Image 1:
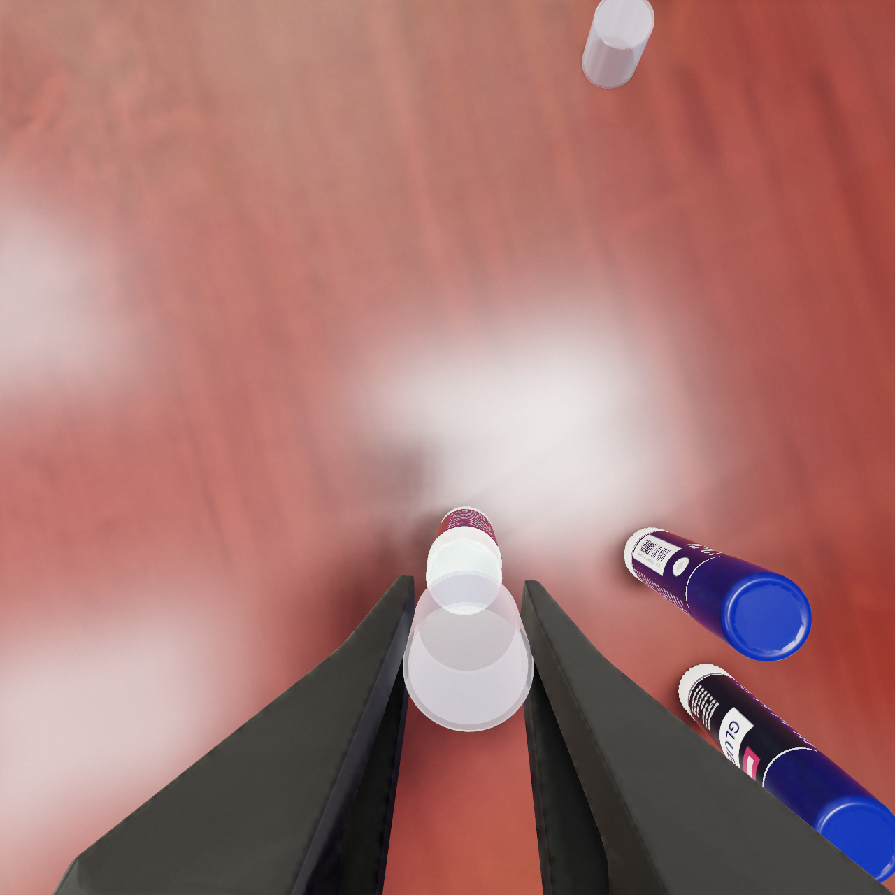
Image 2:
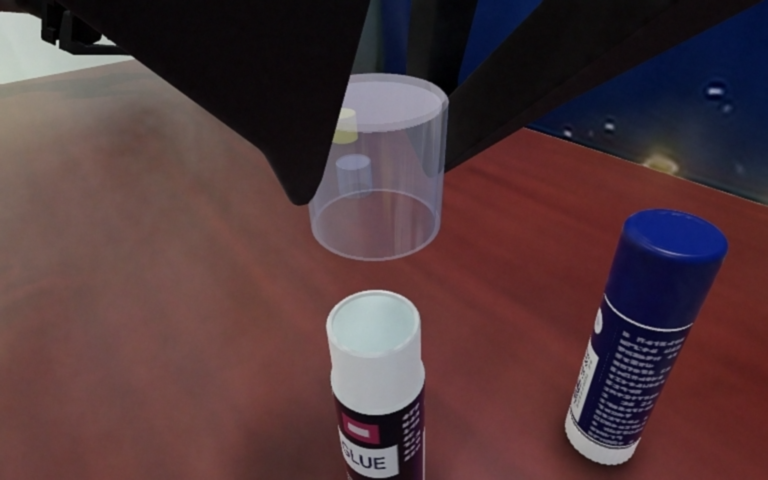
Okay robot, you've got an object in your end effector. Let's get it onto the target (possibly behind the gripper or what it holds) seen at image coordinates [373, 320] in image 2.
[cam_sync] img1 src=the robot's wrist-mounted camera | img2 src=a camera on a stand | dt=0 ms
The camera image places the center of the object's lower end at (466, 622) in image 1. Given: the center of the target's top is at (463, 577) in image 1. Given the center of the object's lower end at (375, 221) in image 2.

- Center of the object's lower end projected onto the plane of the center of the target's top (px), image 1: (467, 590)
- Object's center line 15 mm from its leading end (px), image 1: (467, 648)
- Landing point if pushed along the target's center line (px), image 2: (383, 329)
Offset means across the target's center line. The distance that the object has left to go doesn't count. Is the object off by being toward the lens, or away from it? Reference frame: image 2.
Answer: Toward the lens, 3.4 mm.
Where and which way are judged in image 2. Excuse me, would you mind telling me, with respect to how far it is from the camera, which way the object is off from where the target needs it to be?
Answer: Too near the camera
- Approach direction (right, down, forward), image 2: [0.05, 0.82, 0.57]
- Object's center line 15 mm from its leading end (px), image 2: (373, 150)
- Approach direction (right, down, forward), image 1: [0.04, 0.02, 1.00]
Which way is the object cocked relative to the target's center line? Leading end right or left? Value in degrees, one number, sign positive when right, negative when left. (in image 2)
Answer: -2
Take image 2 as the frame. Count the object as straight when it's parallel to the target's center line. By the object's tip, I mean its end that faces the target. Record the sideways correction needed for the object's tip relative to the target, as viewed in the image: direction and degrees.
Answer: Right, 2°
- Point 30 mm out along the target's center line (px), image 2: (364, 212)
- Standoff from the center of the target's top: 3.00 cm
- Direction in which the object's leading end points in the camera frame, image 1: [0.02, -0.02, 1.00]
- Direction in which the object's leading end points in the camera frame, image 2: [0.02, 0.80, 0.59]
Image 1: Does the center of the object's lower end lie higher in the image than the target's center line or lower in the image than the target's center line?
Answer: Lower
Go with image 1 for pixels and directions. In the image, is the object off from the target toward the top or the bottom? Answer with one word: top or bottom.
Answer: bottom
